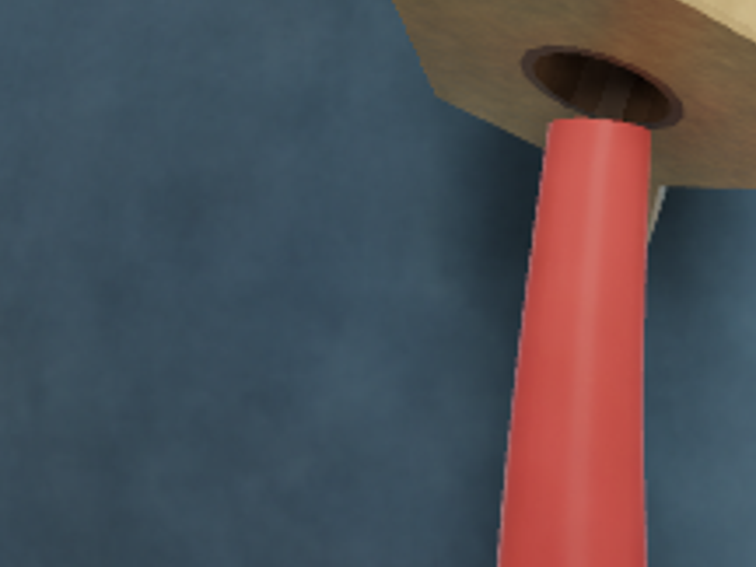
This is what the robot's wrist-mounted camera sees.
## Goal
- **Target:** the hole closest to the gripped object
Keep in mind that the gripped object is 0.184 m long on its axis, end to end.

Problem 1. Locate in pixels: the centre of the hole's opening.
(601, 89)
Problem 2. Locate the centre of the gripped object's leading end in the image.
(599, 128)
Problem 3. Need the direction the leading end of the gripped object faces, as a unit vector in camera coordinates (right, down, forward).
[0.07, -0.98, 0.17]
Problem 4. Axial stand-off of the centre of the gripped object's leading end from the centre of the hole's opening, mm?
3.2 mm
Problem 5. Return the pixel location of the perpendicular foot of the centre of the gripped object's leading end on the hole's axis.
(588, 124)
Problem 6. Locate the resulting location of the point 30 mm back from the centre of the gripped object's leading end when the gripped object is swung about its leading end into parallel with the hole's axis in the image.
(467, 501)
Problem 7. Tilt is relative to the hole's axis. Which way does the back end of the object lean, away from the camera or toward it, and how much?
Away from the camera, 12 degrees.
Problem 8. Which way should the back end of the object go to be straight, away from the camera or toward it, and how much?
Toward the camera, 12 degrees.
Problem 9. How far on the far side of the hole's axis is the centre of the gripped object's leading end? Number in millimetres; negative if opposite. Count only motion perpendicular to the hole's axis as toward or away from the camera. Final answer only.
0.0
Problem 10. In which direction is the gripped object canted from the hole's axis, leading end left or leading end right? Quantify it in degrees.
left, 15°
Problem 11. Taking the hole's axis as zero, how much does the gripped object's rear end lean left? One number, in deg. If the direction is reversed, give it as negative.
-15
